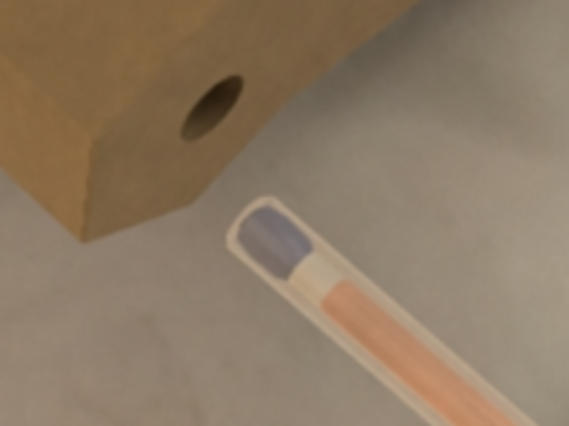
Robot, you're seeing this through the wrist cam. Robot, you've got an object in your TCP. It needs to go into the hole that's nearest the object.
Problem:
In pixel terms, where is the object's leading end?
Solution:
(246, 218)
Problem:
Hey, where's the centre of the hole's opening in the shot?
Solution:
(212, 108)
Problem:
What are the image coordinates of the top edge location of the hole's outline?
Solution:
(242, 76)
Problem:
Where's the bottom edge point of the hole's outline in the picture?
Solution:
(182, 140)
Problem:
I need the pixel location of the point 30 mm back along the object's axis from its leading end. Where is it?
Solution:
(444, 390)
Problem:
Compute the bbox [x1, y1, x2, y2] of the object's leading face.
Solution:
[222, 192, 270, 244]
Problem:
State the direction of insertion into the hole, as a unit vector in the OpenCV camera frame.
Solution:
[-0.74, -0.67, 0.07]
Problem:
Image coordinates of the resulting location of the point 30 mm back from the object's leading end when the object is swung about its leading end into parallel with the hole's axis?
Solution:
(439, 396)
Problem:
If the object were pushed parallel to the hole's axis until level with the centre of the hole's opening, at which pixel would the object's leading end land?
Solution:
(176, 153)
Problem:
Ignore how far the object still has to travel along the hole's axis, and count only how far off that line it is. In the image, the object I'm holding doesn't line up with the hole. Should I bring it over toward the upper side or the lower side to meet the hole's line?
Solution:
upper
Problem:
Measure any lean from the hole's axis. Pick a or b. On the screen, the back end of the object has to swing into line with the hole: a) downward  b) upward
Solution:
a
